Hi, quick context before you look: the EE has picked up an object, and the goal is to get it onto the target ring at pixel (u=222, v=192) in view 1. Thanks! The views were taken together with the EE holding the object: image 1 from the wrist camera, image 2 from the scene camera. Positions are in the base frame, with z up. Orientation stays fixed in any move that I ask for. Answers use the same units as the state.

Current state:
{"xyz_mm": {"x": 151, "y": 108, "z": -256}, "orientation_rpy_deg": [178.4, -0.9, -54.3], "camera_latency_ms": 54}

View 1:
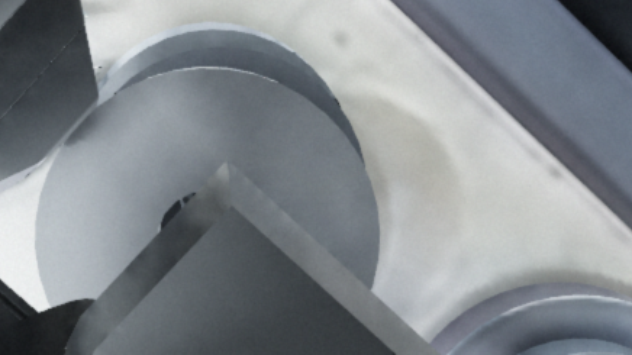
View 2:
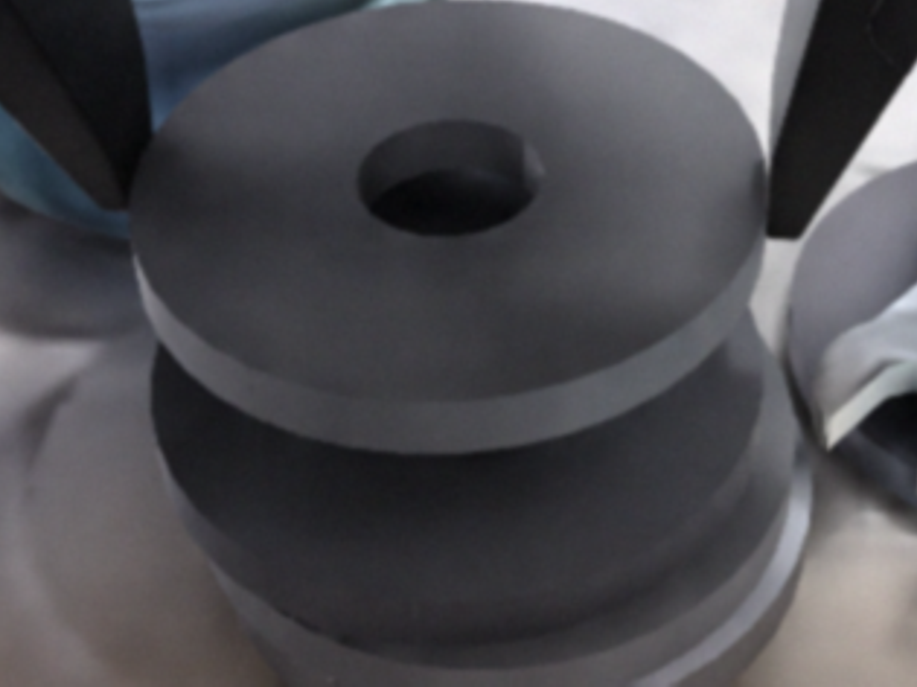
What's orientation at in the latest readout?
[178.4, -0.9, -54.3]
